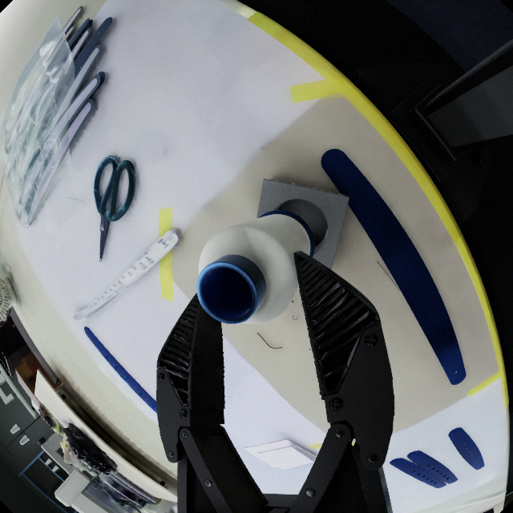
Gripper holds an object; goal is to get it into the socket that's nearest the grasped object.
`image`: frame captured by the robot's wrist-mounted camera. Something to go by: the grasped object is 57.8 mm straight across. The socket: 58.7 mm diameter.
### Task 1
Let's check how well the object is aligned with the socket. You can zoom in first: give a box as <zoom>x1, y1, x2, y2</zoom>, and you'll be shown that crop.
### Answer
<zoom>150, 160, 380, 390</zoom>
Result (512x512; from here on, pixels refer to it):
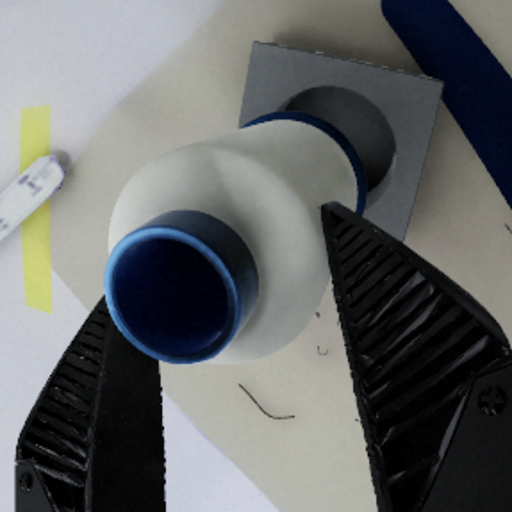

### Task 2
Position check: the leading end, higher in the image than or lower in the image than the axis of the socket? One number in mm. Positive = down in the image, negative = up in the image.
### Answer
7.3

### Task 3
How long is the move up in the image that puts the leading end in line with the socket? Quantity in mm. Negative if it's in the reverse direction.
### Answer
7.3

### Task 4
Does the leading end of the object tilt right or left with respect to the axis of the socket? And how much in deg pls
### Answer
2° right

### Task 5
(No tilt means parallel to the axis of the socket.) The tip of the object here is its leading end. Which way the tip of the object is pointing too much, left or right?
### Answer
It points too much to the right.

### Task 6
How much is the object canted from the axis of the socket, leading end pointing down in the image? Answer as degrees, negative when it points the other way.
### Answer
3

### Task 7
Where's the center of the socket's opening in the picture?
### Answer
(328, 154)

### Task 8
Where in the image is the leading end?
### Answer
(290, 187)

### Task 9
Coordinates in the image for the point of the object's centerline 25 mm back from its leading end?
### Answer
(274, 202)

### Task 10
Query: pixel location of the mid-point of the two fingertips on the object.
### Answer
(224, 236)

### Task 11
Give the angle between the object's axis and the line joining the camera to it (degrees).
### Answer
16

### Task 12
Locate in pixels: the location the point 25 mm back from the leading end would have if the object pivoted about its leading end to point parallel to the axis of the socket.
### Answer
(277, 205)

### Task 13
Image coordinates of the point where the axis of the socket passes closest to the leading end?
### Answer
(319, 170)

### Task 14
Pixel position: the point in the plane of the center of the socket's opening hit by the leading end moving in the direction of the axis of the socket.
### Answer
(303, 169)
